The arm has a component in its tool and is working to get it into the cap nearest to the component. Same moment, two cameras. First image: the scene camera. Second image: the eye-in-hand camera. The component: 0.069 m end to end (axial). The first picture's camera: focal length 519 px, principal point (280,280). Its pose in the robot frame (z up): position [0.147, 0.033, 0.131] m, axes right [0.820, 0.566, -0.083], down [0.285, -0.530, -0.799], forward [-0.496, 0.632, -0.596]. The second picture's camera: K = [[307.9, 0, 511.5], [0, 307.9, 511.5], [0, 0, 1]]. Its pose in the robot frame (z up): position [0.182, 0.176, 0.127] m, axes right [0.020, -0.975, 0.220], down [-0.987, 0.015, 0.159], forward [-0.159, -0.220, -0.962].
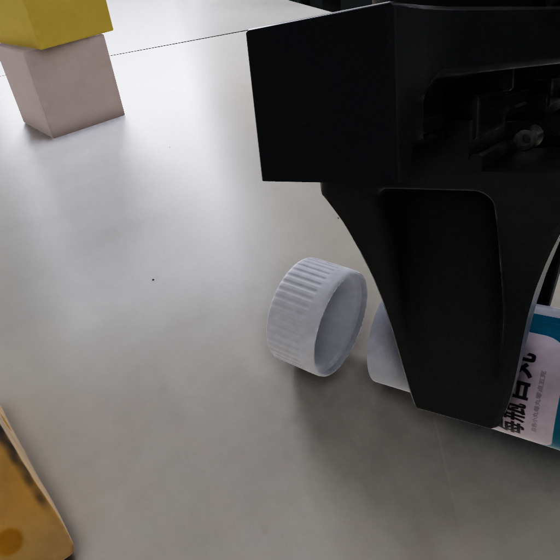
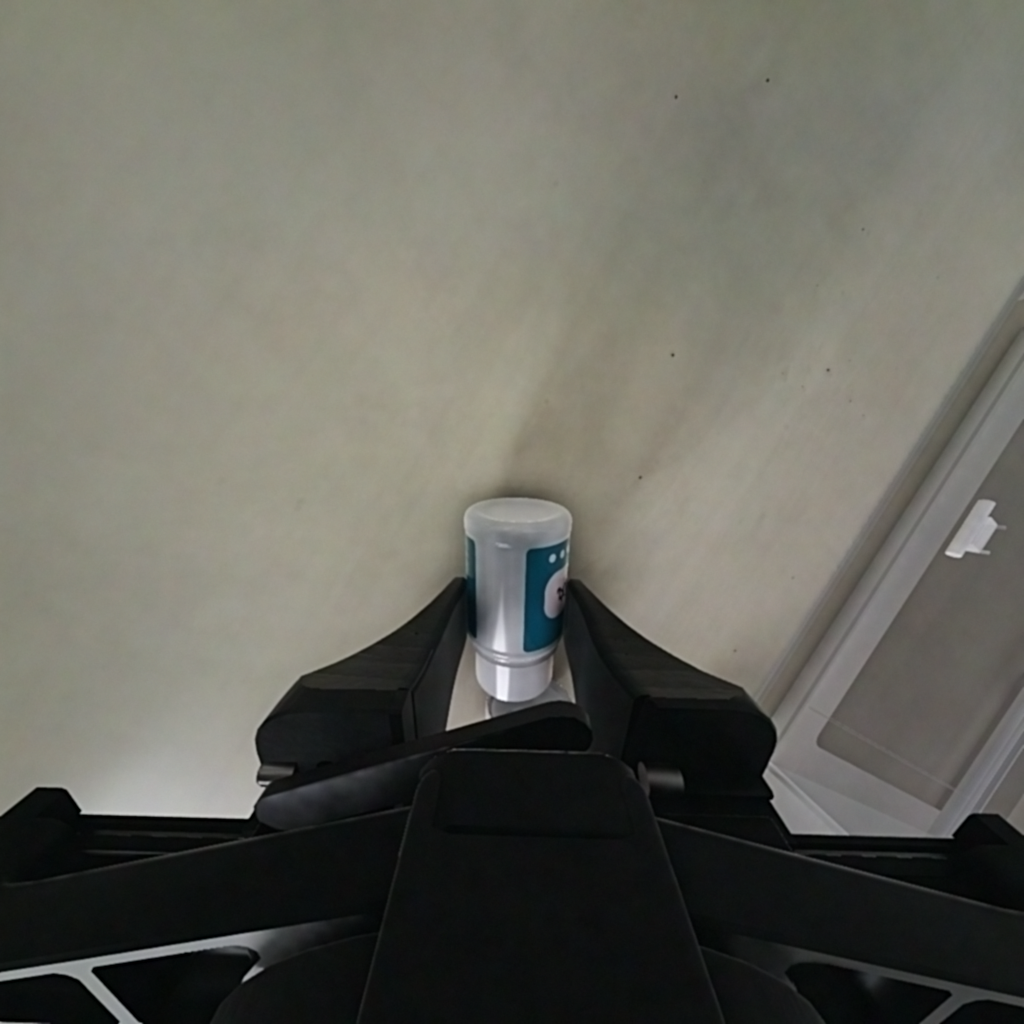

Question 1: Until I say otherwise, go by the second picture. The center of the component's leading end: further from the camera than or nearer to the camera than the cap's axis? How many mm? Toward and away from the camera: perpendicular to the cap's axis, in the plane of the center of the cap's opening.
Further, 1.4 mm
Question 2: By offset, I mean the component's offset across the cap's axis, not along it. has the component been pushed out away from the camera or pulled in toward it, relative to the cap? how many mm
pushed out away from the camera, 1.4 mm
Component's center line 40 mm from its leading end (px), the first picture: (522,368)
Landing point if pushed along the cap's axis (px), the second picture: (513,697)
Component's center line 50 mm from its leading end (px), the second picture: (516,557)
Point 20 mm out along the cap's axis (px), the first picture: (400,346)
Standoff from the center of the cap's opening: 13.3 mm
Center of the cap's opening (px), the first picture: (342,324)
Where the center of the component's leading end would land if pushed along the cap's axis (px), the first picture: (351,321)
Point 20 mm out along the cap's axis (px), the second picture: (531,657)
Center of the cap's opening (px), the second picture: (529,701)
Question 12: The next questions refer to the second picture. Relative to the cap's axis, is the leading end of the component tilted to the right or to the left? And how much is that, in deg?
0 deg
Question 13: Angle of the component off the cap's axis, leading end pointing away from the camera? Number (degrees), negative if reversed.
7
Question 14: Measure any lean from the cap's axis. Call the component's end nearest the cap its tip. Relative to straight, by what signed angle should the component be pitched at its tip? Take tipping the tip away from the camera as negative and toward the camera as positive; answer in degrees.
+7°
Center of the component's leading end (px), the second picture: (514,669)
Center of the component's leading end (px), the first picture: (388,334)
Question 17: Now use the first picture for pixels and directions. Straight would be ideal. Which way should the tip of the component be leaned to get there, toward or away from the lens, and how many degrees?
Toward the lens, 4°
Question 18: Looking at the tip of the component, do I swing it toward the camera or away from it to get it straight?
Toward
